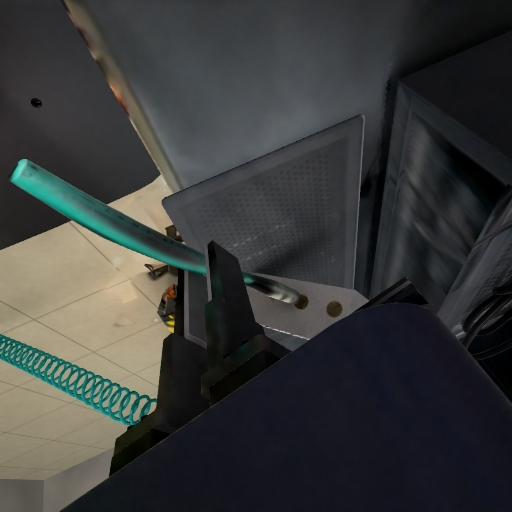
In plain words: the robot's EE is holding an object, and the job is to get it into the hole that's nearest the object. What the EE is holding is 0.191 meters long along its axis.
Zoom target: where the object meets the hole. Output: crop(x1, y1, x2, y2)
crop(260, 250, 360, 350)
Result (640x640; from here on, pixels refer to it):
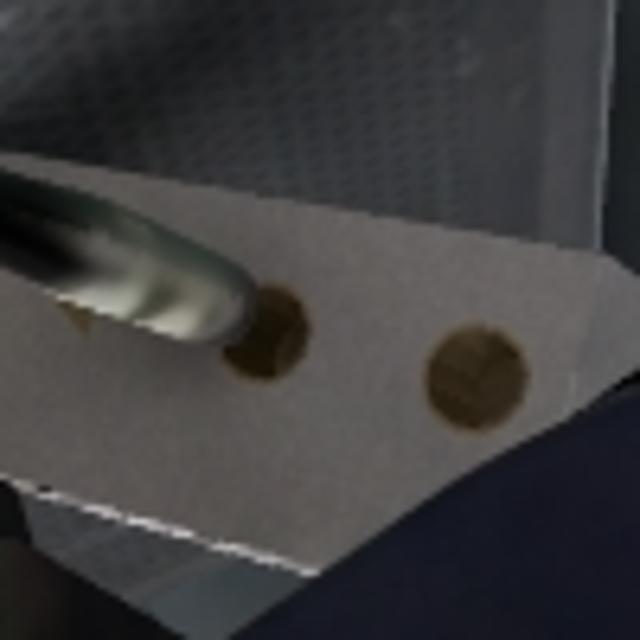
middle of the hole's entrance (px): (263,332)
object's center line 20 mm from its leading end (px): (131,266)
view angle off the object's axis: 31.2 degrees
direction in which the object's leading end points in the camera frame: [0.57, 0.30, 0.77]
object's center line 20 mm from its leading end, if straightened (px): (132,259)
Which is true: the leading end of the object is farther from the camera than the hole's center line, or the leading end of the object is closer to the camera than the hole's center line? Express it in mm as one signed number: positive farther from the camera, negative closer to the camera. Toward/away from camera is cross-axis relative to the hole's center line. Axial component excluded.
-4
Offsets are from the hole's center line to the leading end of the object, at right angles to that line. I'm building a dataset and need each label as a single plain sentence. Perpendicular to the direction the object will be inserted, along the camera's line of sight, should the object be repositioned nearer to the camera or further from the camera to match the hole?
It should be repositioned further from the camera.
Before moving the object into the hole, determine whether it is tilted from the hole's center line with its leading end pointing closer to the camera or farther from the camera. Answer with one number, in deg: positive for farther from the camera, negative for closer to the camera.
0.8
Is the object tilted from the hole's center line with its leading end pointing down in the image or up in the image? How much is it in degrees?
2.0 degrees up
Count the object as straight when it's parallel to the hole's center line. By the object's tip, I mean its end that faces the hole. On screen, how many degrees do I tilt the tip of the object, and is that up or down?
2.0°, down
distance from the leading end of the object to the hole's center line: 4 mm
